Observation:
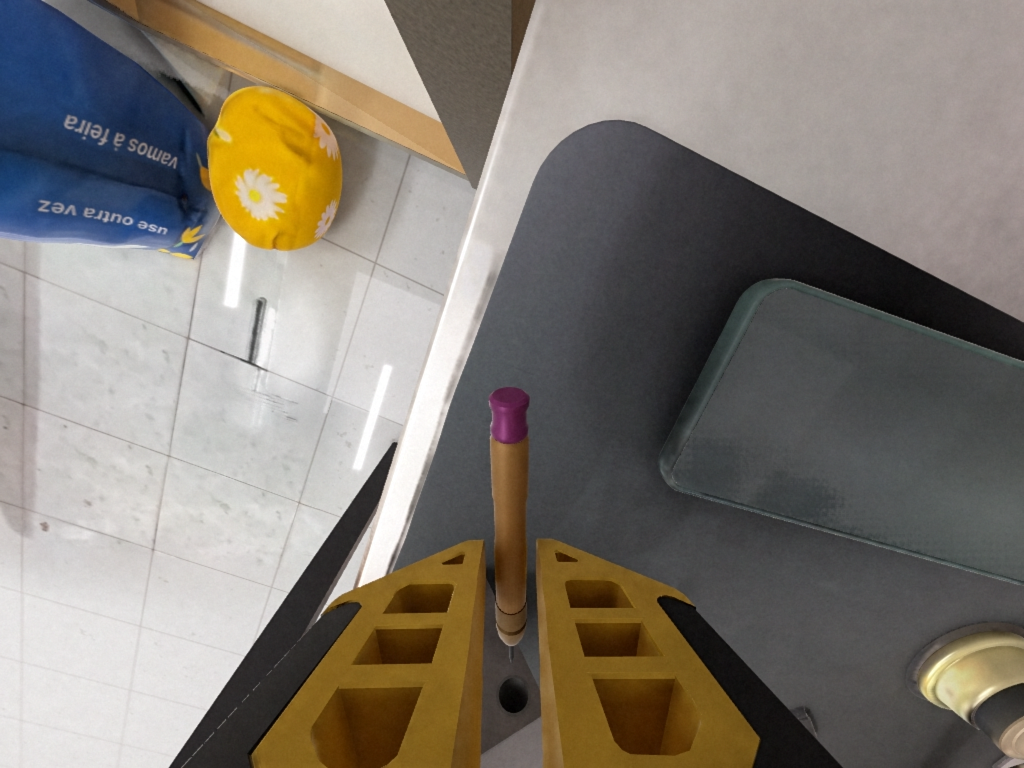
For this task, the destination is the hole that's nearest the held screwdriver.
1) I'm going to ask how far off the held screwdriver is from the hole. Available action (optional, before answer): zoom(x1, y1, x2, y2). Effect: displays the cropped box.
zoom(420, 550, 610, 740)
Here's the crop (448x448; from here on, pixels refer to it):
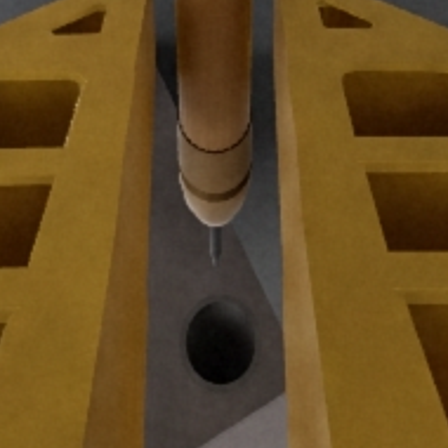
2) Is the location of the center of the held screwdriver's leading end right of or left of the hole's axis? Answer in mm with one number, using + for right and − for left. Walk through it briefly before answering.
Leading end at (216, 264), hole at (220, 341)
Gap along the axis ≈ 14.6 mm
Pushed straight in, it lands at (217, 336)
Its miss has a component of 3.4 px left
Scale that way ≈ 7.17 px/mm
Offset = 3.4 / 7.17 = 0.5 mm
Answer: -0.5
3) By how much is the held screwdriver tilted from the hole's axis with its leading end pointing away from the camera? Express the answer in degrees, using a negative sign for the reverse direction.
+8
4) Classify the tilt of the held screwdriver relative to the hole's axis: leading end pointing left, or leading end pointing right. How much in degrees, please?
0 degrees
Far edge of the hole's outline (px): (220, 301)
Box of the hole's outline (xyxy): [186, 301, 255, 384]
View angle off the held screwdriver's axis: 24 degrees
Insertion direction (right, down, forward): [0.01, 0.95, 0.32]
